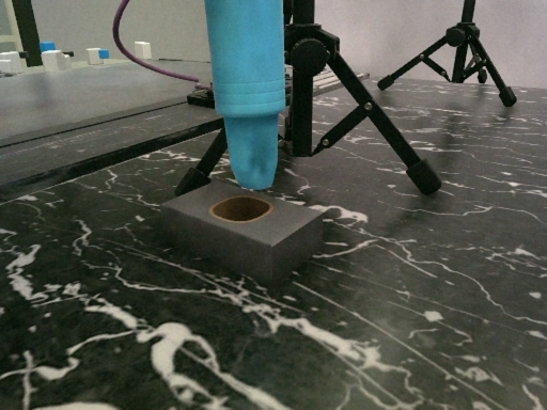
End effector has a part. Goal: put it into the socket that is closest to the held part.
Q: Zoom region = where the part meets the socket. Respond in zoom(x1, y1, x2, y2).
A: zoom(110, 70, 370, 330)
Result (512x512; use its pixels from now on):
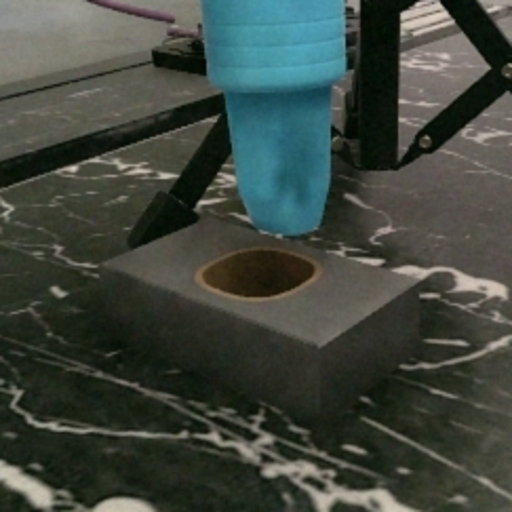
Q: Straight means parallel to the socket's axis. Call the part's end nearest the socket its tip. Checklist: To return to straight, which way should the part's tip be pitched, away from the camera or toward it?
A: The tip should be pitched 3° away from the camera.
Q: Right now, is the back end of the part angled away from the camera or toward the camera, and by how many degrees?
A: Away from the camera, 3 degrees
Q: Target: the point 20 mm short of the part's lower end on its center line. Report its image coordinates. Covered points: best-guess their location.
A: (281,146)
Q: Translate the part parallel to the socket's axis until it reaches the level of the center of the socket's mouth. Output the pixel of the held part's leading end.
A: (288,269)
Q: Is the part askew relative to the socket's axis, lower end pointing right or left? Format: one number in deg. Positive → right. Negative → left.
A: 2
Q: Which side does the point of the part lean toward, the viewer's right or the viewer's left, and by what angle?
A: The viewer's right, 2°
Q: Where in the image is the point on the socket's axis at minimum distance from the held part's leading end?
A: (257,228)
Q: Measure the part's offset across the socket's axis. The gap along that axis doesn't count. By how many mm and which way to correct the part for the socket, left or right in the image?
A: 7 mm left
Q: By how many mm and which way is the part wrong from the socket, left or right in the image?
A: 7 mm right
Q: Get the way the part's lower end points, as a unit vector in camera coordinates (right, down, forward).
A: [0.04, 0.93, 0.37]
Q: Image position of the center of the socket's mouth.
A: (259,272)
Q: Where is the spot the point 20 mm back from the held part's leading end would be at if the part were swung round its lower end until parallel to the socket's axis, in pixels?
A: (284,147)
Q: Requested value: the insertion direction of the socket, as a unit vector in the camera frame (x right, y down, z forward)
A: [0.01, 0.91, 0.41]
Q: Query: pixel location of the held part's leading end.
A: (286,225)
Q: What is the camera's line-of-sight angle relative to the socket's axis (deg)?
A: 65 deg
